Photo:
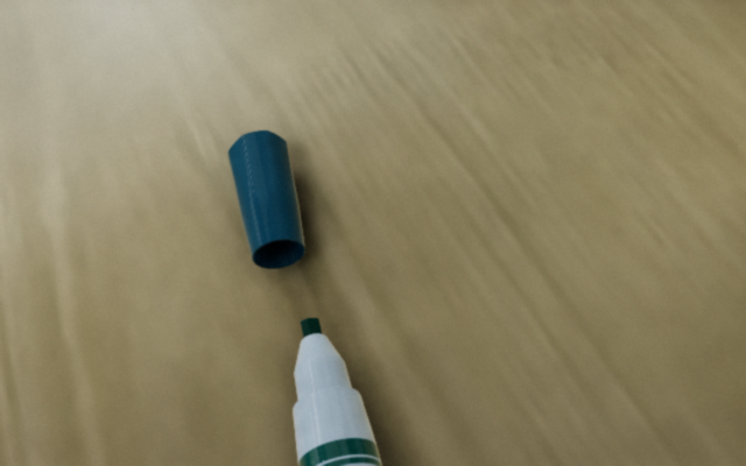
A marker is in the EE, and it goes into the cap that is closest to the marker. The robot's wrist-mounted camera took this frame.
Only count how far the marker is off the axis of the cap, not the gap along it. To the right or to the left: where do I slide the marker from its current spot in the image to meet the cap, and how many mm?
To the left, 3.7 mm

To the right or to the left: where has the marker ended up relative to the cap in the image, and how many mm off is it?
To the right, 3.7 mm

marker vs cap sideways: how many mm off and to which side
3.7 mm, right

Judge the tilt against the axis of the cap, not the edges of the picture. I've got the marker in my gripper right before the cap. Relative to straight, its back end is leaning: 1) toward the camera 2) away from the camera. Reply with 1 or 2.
1
